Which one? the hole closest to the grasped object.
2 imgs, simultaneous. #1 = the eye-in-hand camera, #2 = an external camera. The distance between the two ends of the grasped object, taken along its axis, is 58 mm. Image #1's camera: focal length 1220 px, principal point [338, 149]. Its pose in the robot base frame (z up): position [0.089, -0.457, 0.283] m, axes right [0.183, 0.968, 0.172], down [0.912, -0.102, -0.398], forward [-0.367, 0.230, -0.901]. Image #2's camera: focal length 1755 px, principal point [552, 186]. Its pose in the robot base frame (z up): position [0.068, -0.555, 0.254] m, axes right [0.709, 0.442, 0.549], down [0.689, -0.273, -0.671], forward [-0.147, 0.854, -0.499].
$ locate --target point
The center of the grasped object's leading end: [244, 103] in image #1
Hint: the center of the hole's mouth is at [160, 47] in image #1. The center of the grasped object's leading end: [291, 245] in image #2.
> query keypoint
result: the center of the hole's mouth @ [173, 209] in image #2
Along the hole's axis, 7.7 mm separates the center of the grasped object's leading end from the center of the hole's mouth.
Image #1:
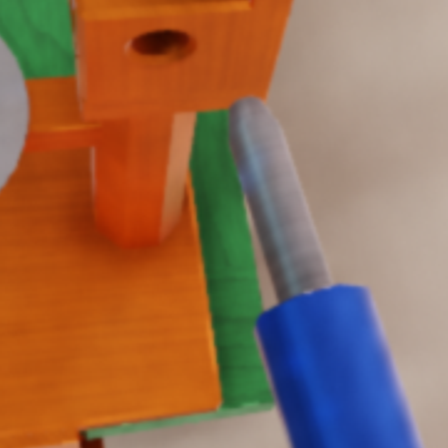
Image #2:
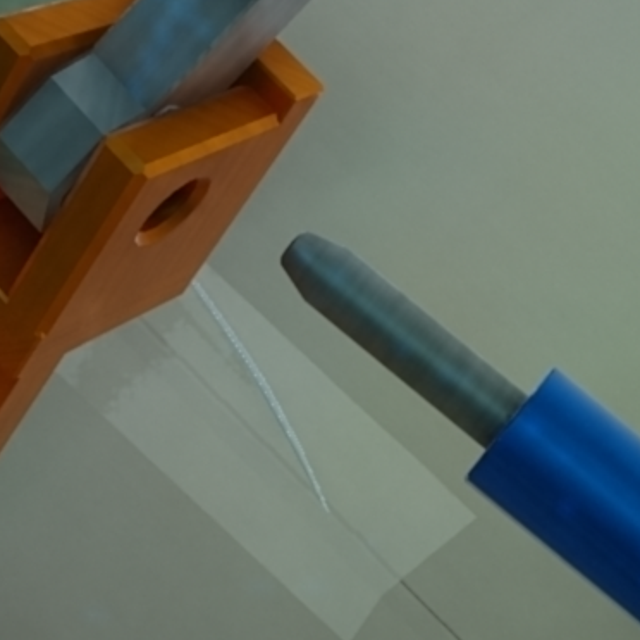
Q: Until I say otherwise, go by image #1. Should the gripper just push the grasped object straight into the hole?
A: Not yet. Tilt the grasped object's tail end 7° to the left, pivoting on its leading end. Move the grasped object 8 mm to the left and 1 mm toward the viewer. Then guide it straight in.
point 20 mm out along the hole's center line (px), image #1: [185, 215]
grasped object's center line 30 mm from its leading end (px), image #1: [326, 358]
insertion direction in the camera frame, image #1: [-0.18, -0.92, 0.35]
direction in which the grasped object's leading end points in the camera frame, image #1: [-0.31, -0.88, 0.37]
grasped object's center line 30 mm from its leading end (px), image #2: [558, 464]
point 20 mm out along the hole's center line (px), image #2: [335, 380]
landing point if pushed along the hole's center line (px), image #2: [231, 183]
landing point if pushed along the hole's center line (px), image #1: [233, 41]
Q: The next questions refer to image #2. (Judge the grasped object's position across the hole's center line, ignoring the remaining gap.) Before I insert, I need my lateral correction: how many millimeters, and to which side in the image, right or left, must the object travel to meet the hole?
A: 5 mm, left
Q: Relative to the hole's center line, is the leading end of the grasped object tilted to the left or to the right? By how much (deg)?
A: left, 7°
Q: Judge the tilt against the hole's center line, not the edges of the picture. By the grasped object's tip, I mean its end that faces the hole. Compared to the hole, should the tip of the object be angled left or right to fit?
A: Right.
